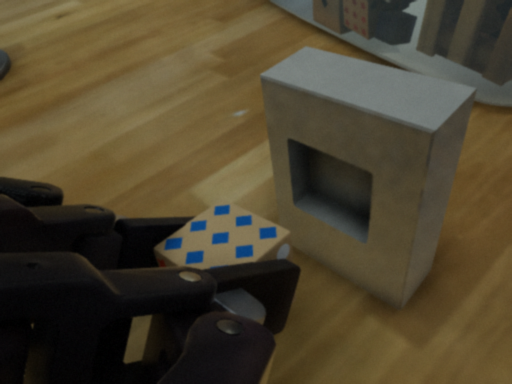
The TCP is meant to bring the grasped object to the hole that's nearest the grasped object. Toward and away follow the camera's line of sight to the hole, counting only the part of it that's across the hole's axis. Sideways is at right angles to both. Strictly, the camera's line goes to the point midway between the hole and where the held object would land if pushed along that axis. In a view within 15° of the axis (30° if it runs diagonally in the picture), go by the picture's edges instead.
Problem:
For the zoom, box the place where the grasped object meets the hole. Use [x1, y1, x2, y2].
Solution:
[170, 40, 460, 330]
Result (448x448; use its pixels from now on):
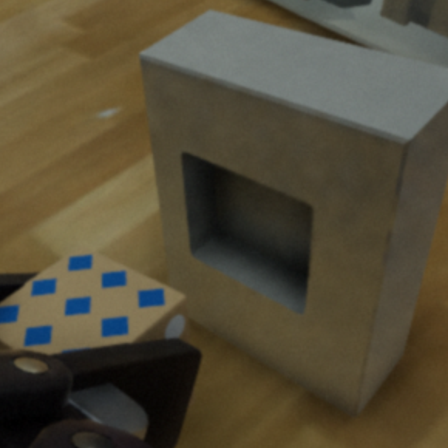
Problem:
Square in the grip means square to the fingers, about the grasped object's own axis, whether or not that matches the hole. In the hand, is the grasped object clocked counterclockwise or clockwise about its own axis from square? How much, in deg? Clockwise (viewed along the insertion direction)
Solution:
1° clockwise
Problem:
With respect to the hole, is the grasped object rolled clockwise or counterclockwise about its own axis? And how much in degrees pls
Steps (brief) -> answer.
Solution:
Across its leading end, its midline runs from (95, 294) to (194, 350)
Matched to the hole, that would run from (94, 289) to (195, 355)
So it's rolled about 5° counterclockwise
So: 5° counterclockwise
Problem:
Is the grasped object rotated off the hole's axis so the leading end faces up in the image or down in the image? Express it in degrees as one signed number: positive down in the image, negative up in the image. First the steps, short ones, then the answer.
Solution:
Leading end at (141, 320)
10 mm back along its center line: (108, 346)
If it were straight, that would be at (109, 350)
The difference has a component of 3.1 px up in the image
At about 4.8 px/mm, that's 3.1 / 4.8 = 0.6 mm
Its rear end leans asin(0.6 / 10) = 3° that way, so its leading end points down in the image
So: 3
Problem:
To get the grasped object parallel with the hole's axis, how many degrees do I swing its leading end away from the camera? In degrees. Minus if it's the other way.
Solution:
-5
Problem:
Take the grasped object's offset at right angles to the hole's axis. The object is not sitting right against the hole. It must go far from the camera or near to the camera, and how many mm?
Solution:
Near to the camera, by 9.0 mm.
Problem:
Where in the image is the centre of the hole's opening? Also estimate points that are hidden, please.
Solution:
(243, 234)
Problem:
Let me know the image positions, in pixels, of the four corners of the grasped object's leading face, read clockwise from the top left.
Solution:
(85, 241), (189, 293), (199, 400), (104, 341)
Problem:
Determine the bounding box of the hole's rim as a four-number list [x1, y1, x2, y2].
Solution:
[180, 149, 314, 317]
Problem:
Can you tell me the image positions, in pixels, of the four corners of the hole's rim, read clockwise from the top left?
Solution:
(180, 149), (314, 205), (305, 317), (190, 256)
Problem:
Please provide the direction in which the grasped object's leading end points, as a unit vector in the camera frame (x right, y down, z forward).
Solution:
[0.70, -0.47, 0.54]
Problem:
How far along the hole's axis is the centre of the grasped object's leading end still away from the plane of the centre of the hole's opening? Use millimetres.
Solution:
28.9 mm
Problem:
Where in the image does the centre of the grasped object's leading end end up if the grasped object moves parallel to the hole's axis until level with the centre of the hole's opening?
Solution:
(223, 245)
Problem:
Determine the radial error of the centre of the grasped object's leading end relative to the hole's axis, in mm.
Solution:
9.1
